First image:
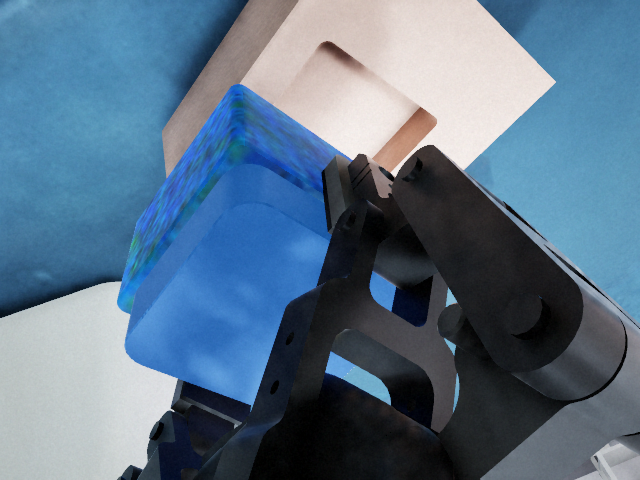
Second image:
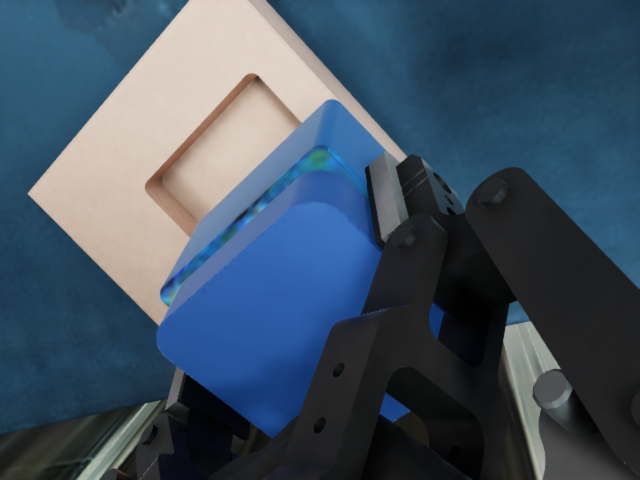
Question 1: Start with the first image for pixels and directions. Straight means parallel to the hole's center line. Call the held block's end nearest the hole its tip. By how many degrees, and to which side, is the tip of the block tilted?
4° to the right
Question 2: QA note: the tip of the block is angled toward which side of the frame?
Right
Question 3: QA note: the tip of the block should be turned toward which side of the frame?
Left
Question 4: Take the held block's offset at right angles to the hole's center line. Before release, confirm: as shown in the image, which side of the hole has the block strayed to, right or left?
Left
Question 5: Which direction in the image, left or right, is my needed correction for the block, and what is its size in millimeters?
Right, 33 mm
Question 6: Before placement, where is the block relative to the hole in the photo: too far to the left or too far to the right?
It's too far to the left.
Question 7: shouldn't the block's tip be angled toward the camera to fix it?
yes
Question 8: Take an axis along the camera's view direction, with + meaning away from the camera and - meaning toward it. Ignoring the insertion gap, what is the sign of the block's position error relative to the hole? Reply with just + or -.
-
